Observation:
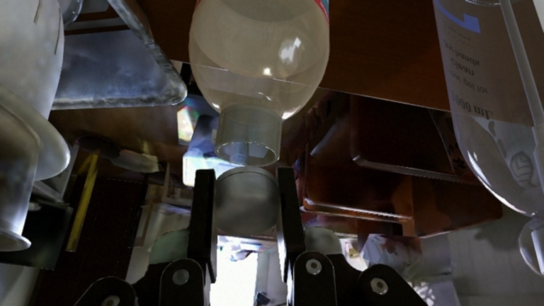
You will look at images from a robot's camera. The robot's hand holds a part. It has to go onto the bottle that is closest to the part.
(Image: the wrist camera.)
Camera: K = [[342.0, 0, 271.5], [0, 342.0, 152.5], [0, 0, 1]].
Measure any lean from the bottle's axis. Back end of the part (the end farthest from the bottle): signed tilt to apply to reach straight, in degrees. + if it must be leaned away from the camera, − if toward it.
26°

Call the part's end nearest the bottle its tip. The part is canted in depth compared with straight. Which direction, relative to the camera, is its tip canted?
Away from the camera

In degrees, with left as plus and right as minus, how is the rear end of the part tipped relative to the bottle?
-7°

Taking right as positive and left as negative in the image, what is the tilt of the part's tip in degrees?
-7°

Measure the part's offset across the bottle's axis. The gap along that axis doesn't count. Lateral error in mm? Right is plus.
1 mm

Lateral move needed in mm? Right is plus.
-1 mm

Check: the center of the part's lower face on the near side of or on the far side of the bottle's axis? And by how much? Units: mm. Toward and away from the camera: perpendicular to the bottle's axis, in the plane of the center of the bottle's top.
11 mm to the far side

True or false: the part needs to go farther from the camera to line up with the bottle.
False

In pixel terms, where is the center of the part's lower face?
(245, 188)

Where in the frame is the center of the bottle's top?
(246, 154)

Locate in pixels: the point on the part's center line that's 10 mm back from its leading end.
(246, 207)

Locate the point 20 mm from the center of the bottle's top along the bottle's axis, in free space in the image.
(240, 203)

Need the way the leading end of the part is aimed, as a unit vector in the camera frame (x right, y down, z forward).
[-0.10, -0.65, 0.75]

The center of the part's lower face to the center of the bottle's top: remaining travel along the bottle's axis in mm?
10 mm

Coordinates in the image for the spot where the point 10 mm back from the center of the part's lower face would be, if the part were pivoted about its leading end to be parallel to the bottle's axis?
(242, 212)

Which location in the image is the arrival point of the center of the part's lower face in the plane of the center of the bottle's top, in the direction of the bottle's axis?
(248, 165)
